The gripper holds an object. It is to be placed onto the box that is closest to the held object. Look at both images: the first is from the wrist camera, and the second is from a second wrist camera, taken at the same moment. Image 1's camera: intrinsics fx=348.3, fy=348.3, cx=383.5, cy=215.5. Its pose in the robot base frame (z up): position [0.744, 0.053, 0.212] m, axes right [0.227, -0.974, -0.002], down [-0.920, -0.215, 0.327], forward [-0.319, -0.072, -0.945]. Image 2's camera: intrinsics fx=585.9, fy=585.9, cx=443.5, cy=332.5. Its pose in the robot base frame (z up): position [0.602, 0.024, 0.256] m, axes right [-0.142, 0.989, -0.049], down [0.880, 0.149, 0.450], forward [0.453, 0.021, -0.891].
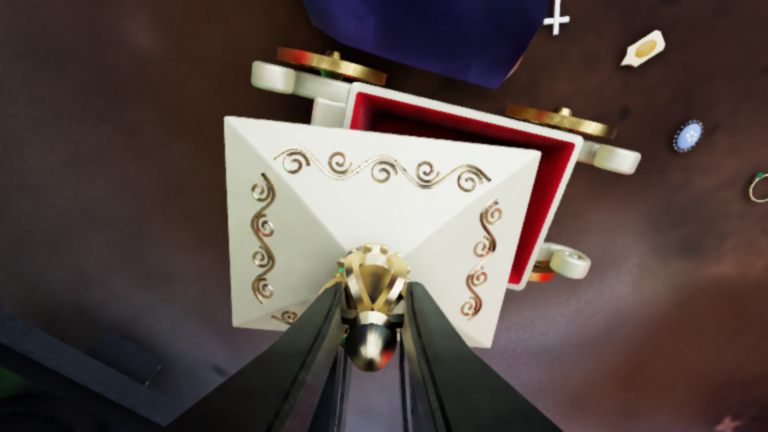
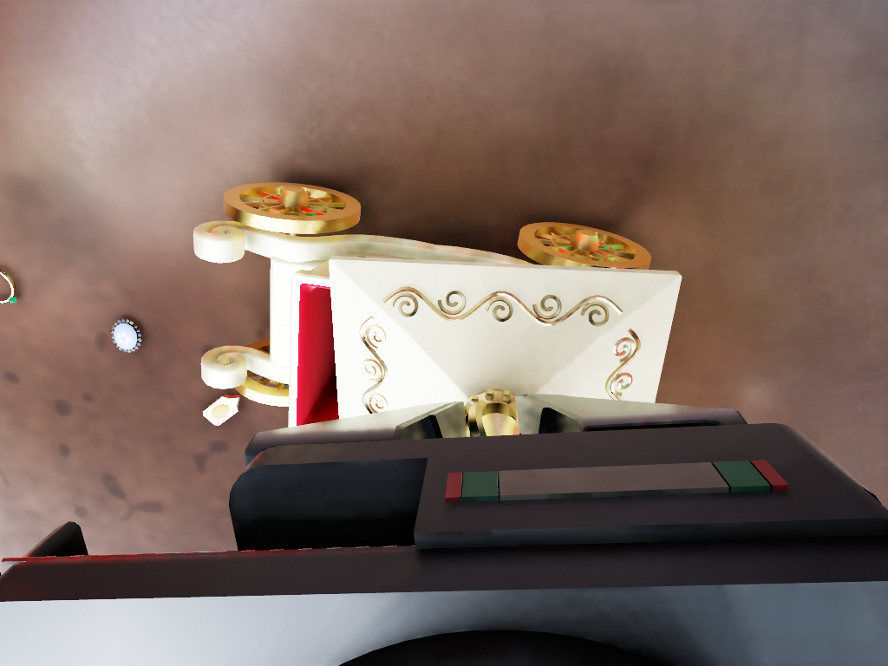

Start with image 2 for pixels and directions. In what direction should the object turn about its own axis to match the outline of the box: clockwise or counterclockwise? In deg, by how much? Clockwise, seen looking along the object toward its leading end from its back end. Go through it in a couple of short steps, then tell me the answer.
Across its leading end, its midline runs from (338, 370) to (654, 387)
Matched to the box, that would run from (338, 354) to (649, 403)
So it's rolled about 7° counterclockwise
Final answer: 7 deg clockwise

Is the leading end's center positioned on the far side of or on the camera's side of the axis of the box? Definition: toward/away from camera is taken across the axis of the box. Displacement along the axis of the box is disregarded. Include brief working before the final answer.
Image 2: leading end at (494, 378), box at (415, 380)
Image 1: leading end at (374, 243), box at (445, 197)
Let g be the gap along the axis, d the offset away from image 2's camera, and s the offset to the right in image 2
s ≈ 26.0 mm
In image 2 it looks -4.5 mm out along the axis: 0.53 g + 0.84 d - 0.1 s = -4.5
In image 1 it looks 1.1 mm out along the axis: 0.32 g - 0.72 d - 0.61 s = 1.1
Solving: g = 19.8 mm, d = -14.8 mm
Final answer: Camera's side

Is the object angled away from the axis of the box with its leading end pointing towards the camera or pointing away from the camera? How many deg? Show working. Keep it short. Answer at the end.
Leading end at (494, 378)
20 mm back along its center line: (495, 415)
If it were straight, that would be at (496, 416)
The difference has a component of 0.6 px towards the camera
At about 2.96 px/mm, that's 0.6 / 2.96 = 0.2 mm
Its back end leans asin(0.2 / 20) = 1° that way, so its leading end points away from the camera
Final answer: 1 deg away

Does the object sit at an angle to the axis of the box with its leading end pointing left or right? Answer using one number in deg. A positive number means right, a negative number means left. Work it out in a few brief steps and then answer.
Leading end at (494, 378)
20 mm back along its center line: (495, 415)
If it were straight, that would be at (496, 416)
The difference has a component of 1.1 px left
At about 3.57 px/mm, that's 1.1 / 3.57 = 0.3 mm
Its back end leans asin(0.3 / 20) = 1° that way, so its leading end points right
Final answer: 1

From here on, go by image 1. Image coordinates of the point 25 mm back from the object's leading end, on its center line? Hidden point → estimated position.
(372, 279)

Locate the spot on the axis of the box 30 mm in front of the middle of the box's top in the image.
(461, 223)

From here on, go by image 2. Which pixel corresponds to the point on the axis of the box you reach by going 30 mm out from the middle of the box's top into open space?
(406, 431)

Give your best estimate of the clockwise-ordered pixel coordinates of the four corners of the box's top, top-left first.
(291, 271), (563, 312), (521, 473), (287, 438)

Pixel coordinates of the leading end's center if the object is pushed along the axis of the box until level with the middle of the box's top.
(492, 348)

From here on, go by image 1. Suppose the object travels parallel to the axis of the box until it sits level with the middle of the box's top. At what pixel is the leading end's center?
(375, 223)
